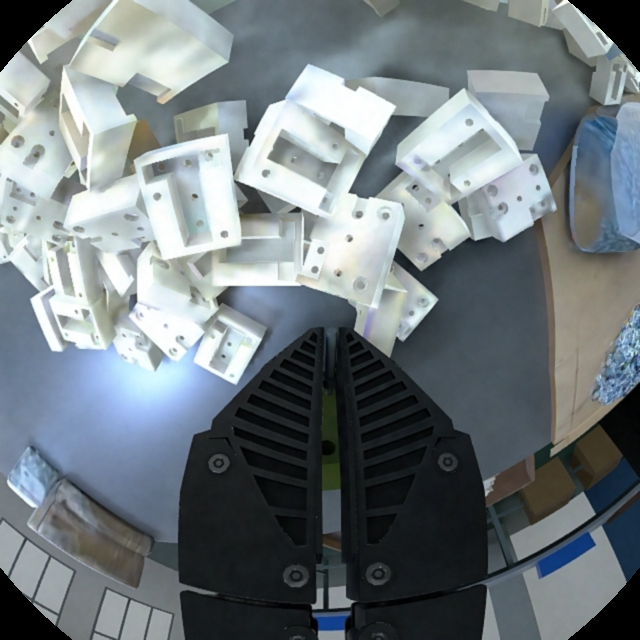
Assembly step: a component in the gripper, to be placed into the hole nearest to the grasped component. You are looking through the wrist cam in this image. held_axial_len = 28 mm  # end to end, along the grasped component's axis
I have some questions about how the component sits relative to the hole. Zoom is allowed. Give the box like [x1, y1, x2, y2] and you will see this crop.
[220, 280, 410, 470]
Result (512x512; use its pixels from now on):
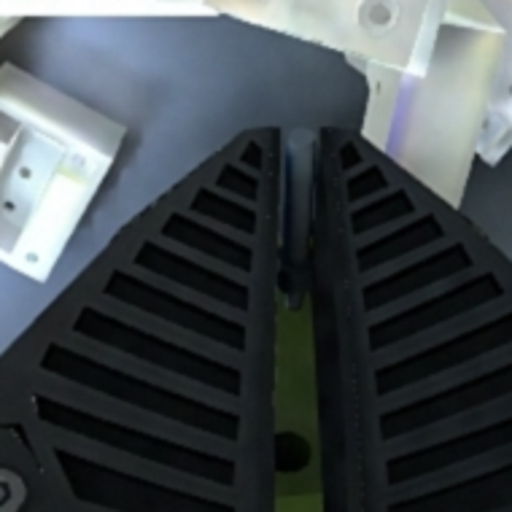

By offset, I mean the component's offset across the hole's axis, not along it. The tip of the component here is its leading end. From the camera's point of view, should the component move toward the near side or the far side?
Toward the near side.

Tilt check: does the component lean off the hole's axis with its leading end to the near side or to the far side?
far side

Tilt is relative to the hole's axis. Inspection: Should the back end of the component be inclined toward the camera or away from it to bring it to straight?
The back end should be inclined 6° away from the camera.

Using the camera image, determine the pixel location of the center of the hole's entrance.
(287, 451)

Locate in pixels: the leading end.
(293, 304)

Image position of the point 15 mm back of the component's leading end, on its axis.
(298, 222)

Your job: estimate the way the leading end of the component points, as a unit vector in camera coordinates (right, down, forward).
[-0.02, 0.84, 0.54]

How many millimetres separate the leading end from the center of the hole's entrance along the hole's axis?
24.6 mm

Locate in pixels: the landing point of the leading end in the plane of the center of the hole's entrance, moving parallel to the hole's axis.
(287, 418)
